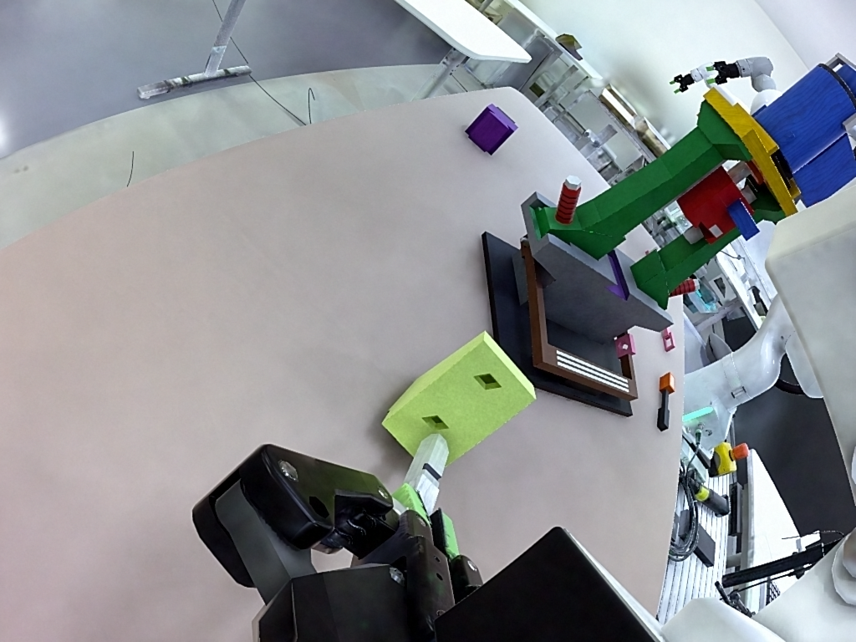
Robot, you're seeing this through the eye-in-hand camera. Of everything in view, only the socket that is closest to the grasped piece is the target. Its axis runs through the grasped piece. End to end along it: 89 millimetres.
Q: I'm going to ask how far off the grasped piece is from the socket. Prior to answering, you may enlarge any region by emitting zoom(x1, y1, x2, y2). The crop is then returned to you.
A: zoom(390, 390, 490, 490)
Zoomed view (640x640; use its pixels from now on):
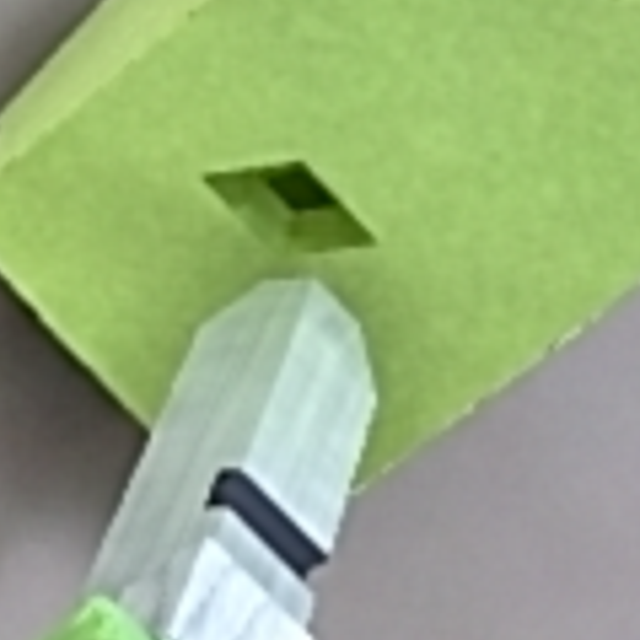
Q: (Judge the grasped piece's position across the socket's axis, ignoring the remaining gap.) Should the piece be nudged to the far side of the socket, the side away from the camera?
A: No
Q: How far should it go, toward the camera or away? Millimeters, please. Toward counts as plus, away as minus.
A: +6 mm
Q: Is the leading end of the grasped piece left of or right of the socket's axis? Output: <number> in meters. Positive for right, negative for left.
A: 0.005
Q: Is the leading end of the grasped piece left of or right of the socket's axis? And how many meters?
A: right, 0.005 m
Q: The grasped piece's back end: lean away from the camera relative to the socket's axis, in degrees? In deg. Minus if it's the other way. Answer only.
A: 3
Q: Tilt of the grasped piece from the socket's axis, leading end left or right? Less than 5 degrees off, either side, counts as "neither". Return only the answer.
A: neither
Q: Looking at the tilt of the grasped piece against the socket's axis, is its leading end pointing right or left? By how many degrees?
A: right, 1 degree
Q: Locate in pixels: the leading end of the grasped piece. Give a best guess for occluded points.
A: [311, 302]
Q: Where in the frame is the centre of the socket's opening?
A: [289, 209]
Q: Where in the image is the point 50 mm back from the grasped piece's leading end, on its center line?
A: [199, 597]
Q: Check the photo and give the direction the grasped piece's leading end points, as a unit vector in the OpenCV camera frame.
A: [0.19, -0.22, 0.96]
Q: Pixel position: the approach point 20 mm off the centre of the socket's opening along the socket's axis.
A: [257, 300]
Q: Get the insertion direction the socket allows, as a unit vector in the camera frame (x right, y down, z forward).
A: [0.16, -0.18, 0.97]
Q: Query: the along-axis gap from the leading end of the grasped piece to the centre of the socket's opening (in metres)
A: 0.006 m
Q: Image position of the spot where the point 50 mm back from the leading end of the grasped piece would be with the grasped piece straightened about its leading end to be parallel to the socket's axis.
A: [223, 578]
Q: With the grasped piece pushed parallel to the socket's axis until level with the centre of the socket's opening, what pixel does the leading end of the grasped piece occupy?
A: [319, 277]
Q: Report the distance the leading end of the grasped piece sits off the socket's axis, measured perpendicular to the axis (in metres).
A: 0.007 m
